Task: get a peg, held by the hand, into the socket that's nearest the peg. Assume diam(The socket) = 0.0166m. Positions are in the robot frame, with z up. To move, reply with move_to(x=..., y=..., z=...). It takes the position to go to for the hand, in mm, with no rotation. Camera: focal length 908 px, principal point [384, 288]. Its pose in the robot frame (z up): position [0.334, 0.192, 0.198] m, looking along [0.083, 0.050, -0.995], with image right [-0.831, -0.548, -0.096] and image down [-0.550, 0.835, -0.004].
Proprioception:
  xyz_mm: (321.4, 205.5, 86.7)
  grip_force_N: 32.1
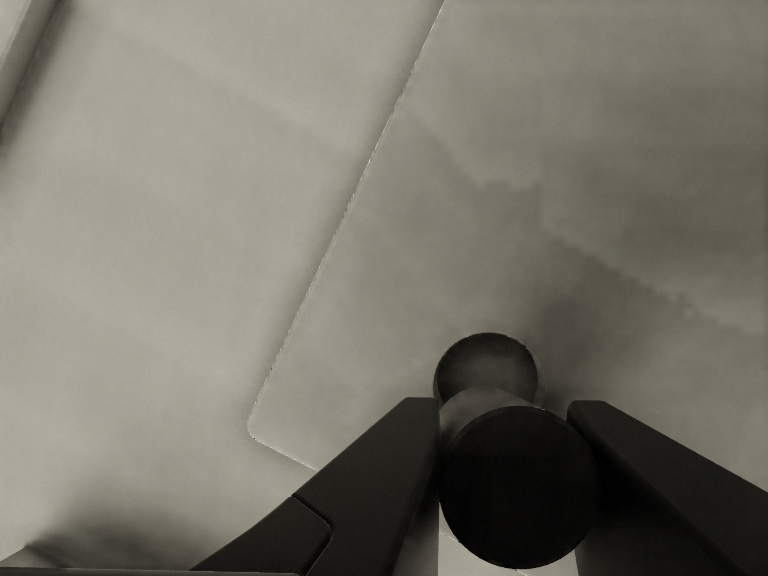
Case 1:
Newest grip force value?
32.1 N
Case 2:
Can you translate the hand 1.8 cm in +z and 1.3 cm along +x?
move_to(x=334.4, y=205.5, z=104.7)
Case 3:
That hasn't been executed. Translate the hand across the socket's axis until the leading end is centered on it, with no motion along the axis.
move_to(x=325.1, y=198.6, z=86.7)
